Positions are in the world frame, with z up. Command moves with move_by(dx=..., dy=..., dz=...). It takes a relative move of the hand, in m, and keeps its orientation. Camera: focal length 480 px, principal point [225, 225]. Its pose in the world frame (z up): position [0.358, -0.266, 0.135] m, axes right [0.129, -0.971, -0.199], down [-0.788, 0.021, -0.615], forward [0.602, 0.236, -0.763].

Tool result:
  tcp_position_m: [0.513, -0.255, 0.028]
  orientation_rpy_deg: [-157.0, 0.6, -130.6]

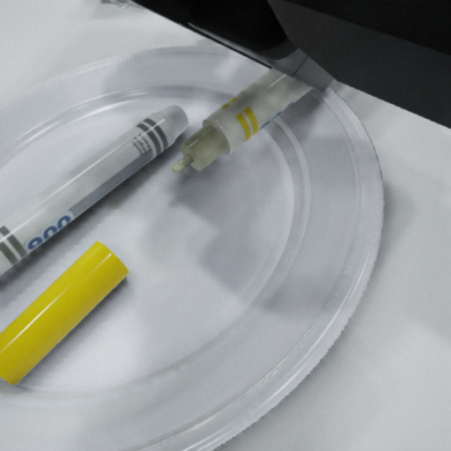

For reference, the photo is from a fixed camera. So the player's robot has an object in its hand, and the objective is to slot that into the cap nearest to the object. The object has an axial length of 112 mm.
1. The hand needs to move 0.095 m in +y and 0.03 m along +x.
move_by(dx=0.030, dy=0.095, dz=0.000)

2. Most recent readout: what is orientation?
[-157.0, 0.6, -130.6]
